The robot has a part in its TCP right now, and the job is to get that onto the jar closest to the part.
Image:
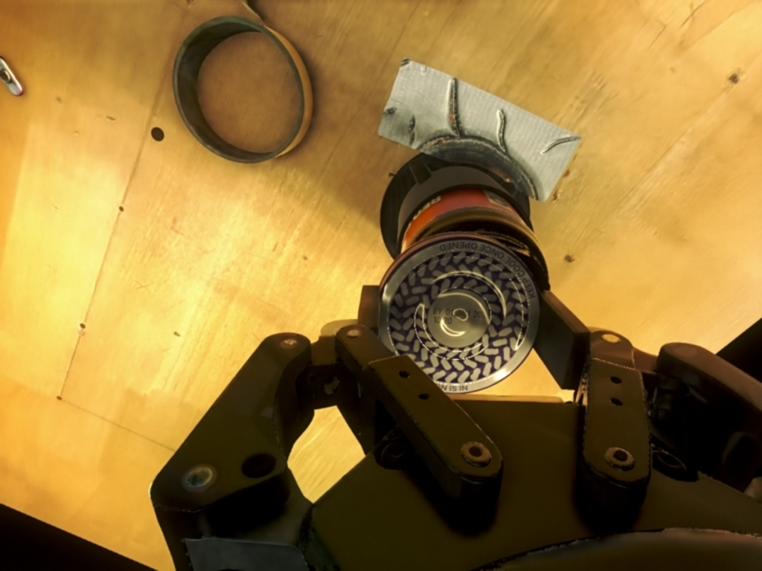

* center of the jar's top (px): [479, 308]
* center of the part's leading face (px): [454, 312]
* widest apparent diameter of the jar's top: 142 px
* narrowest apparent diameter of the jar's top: 120 px
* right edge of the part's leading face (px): [534, 292]
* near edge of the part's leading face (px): [434, 234]
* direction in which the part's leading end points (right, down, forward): [0.00, -0.25, 0.97]
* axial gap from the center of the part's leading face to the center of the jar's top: 7.3 mm
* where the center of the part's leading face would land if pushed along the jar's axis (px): [453, 304]
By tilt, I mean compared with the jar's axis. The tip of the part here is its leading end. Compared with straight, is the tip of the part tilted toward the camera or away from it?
The tip is tilted 9.1° away from the camera.
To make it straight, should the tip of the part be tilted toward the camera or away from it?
The tip should be tilted 9.1° toward the camera.
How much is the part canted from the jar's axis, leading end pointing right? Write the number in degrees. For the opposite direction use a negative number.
-7.5
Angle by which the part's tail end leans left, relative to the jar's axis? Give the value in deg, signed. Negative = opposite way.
-7.5
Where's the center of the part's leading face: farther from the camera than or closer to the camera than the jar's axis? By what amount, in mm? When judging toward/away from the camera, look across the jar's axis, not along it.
4.6 mm closer
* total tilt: 11.8 degrees
